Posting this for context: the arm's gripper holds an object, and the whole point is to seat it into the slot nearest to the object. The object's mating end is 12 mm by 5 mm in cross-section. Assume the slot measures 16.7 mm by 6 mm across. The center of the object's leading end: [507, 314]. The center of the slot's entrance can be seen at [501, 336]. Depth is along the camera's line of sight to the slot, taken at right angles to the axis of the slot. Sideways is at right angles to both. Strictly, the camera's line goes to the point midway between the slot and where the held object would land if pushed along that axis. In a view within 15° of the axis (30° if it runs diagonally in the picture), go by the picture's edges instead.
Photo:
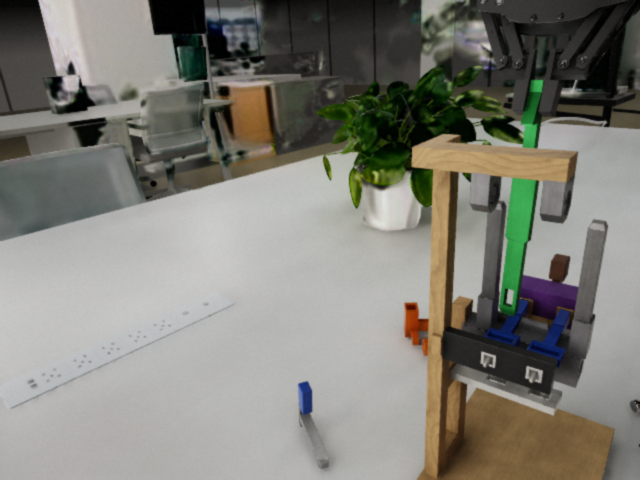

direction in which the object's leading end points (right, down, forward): [-0.01, 0.95, 0.30]
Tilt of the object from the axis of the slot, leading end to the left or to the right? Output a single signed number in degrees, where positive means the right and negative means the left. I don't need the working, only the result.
-1.6
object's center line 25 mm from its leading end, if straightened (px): [510, 283]
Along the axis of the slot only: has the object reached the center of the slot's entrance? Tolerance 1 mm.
no
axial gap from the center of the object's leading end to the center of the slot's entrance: 18 mm
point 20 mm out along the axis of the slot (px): [504, 313]
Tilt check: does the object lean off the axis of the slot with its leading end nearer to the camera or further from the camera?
nearer
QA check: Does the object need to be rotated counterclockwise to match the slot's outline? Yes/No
Yes
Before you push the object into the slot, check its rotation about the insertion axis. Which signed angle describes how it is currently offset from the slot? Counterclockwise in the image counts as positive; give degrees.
-9.9°
